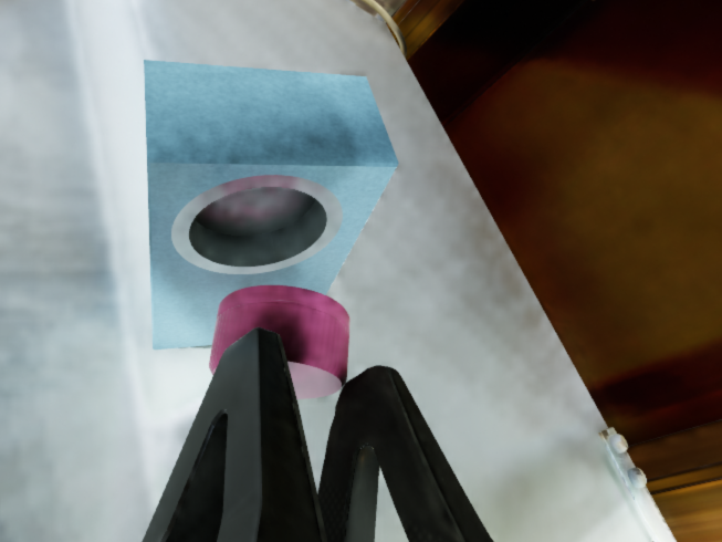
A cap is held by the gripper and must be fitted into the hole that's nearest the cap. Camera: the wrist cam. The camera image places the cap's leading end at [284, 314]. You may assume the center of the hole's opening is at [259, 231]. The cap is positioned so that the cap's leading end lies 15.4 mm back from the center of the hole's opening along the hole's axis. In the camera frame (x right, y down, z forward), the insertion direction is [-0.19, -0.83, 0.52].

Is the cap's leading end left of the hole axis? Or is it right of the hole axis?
right
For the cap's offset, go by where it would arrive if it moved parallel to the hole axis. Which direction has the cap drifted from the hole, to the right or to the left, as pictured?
It has drifted to the right.
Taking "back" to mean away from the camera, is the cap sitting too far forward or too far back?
too far back
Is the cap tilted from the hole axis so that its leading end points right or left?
right
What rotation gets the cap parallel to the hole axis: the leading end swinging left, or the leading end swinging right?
left
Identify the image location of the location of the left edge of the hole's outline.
[190, 243]
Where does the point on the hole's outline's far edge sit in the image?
[266, 265]
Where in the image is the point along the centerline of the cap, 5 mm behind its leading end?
[282, 334]
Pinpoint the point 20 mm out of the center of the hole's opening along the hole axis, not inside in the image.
[272, 309]
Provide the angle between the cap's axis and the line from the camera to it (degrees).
66°
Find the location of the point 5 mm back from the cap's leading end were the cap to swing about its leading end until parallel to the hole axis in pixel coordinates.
[288, 333]
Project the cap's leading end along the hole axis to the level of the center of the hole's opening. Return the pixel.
[274, 259]
